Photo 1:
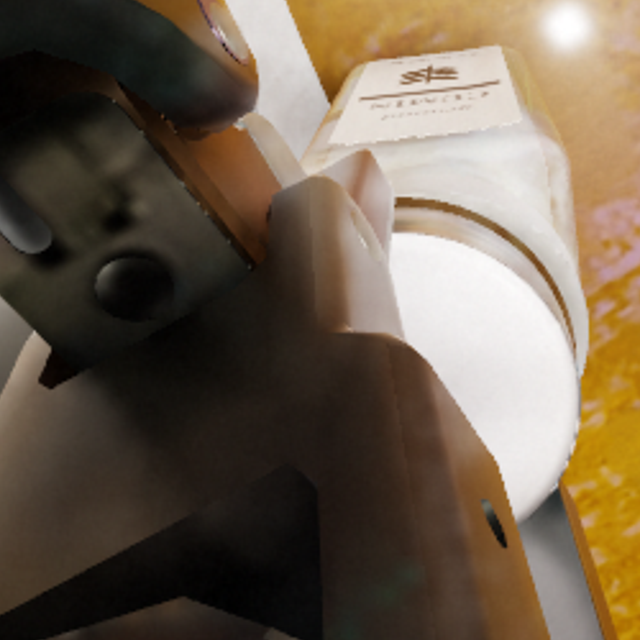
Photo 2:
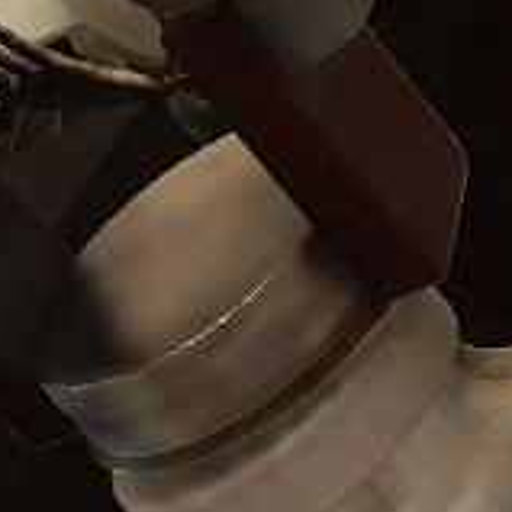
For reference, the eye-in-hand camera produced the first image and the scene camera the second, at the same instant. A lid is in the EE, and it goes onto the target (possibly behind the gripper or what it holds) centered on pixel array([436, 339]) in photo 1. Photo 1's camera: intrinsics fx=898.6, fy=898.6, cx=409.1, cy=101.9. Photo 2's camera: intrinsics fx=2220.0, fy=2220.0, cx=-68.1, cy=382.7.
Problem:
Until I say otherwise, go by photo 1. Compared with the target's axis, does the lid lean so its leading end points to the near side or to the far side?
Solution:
Far side

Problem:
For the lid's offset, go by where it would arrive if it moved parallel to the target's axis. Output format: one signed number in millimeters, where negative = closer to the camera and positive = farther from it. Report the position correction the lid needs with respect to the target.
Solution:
-1.9

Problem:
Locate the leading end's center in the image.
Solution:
(406, 359)

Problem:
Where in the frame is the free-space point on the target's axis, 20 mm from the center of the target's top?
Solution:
(432, 427)

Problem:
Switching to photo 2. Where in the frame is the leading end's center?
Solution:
(250, 328)

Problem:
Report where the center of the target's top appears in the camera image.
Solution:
(251, 368)

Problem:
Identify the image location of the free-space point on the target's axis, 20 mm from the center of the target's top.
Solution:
(132, 235)

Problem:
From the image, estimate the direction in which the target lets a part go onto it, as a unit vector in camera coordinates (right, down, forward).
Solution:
[0.66, 0.69, 0.28]

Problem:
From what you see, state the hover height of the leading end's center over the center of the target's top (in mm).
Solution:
2.4

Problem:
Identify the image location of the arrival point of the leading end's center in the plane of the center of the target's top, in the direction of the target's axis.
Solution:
(264, 343)

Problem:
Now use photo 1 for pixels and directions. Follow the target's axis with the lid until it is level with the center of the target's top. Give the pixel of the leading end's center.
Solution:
(407, 350)
